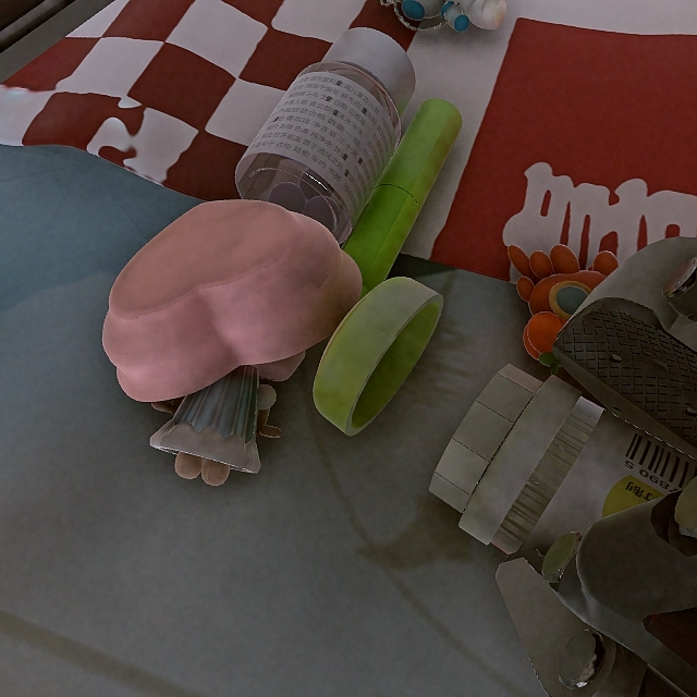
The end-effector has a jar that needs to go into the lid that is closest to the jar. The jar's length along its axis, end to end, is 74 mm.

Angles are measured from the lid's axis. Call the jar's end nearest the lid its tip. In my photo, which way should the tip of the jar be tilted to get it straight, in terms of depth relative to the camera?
Toward the camera
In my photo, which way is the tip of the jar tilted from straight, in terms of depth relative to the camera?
Away from the camera
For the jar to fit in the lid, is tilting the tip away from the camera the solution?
No
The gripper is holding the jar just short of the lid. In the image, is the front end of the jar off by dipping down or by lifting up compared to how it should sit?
down
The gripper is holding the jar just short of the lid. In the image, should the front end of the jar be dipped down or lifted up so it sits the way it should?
up
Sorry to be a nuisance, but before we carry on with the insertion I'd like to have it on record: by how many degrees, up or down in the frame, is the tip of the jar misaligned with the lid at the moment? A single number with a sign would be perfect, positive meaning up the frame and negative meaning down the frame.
-2°
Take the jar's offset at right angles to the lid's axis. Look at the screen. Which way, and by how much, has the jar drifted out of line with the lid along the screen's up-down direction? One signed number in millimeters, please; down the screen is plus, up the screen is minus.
+3 mm
